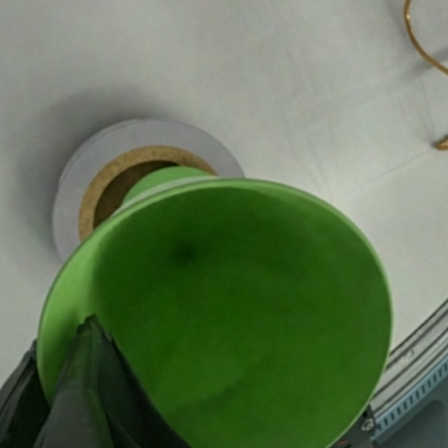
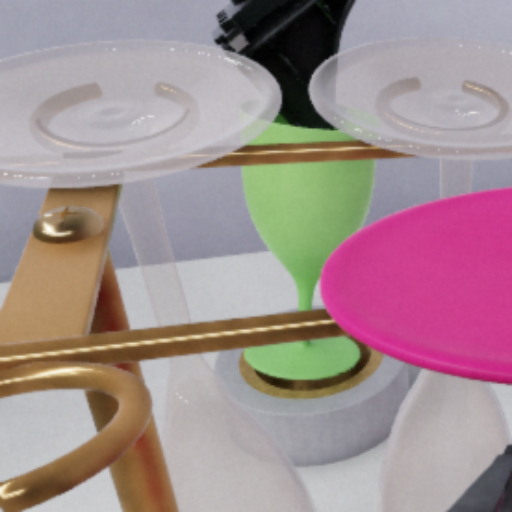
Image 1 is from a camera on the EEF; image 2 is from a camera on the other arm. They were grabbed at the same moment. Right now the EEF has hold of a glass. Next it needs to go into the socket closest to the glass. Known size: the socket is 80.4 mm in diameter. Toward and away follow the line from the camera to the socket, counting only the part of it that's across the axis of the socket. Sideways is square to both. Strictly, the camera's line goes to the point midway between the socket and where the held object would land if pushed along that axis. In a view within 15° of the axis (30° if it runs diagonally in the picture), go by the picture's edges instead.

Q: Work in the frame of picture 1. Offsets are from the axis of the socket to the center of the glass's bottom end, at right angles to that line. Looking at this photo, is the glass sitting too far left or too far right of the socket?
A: It's sitting too far right.
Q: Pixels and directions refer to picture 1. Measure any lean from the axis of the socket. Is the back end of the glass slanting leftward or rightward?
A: It slants leftward.
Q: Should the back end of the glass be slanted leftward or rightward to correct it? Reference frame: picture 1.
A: It should be slanted rightward.
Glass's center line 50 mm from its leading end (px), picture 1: (186, 247)
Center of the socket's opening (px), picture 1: (157, 224)
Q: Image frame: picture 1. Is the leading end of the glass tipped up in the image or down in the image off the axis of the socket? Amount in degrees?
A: Down, 5 degrees
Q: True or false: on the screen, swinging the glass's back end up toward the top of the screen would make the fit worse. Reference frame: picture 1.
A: True
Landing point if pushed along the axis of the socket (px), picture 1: (175, 225)
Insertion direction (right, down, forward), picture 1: [-0.22, -0.07, 0.97]
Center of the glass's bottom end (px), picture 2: (303, 353)
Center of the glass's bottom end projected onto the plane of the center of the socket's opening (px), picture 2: (305, 364)
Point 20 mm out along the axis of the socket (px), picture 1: (164, 232)
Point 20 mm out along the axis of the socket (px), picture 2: (309, 331)
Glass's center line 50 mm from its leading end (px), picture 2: (305, 287)
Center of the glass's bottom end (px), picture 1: (179, 228)
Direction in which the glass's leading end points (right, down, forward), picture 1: [-0.04, 0.01, 1.00]
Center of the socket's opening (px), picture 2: (313, 354)
